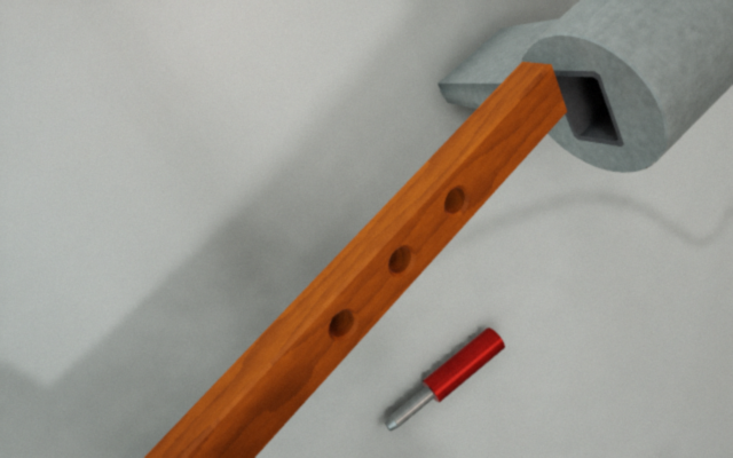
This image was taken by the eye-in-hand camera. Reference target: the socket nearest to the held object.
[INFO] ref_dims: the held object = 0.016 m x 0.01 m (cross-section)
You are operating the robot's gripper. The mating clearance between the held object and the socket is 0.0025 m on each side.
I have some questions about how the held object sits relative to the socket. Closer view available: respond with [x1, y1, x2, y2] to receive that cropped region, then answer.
[320, 0, 660, 340]
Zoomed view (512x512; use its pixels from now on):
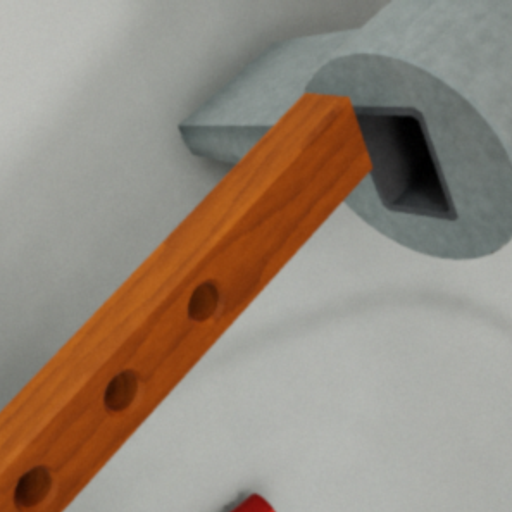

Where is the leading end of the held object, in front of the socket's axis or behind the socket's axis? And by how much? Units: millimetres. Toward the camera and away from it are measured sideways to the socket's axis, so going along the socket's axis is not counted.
In front, 6.8 mm

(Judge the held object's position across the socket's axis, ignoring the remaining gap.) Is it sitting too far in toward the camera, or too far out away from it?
Too far in toward the camera

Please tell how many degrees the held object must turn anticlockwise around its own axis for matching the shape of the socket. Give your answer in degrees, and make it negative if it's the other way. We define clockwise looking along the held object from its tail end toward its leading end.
7

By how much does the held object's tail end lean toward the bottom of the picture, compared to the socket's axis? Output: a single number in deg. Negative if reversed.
4
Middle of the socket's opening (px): (400, 163)
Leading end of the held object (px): (340, 129)
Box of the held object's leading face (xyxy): [304, 89, 376, 168]
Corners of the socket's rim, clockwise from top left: (350, 113), (417, 116), (451, 213), (386, 203)
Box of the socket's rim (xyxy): [350, 113, 451, 213]
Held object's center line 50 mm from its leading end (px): (154, 329)
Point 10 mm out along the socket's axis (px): (364, 197)
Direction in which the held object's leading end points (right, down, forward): [0.68, -0.71, 0.21]
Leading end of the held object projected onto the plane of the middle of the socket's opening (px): (372, 100)
